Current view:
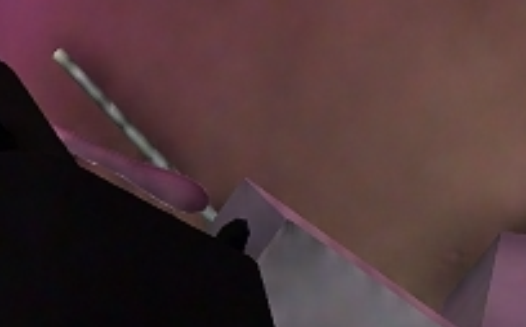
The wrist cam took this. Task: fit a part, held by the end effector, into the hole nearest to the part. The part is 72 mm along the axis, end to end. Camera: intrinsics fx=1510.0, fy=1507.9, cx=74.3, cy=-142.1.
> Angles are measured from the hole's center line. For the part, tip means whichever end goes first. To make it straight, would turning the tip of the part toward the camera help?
Yes

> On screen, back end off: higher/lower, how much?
Lower, 8°

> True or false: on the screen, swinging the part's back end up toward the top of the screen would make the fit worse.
False

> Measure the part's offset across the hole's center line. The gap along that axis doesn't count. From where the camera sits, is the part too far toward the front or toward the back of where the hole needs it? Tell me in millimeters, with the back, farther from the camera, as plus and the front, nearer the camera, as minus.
+9.2 mm

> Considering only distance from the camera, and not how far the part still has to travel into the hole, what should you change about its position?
Move it closer to the camera

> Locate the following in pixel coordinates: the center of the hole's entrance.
[227, 246]

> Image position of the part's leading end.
[205, 204]

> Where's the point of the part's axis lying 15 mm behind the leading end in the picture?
[113, 162]

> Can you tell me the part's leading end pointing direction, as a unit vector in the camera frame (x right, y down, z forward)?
[0.76, 0.44, 0.48]

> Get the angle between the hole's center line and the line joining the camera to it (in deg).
61°

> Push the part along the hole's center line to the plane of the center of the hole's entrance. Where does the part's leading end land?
[208, 206]

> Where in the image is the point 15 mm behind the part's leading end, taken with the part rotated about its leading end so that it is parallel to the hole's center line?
[112, 139]
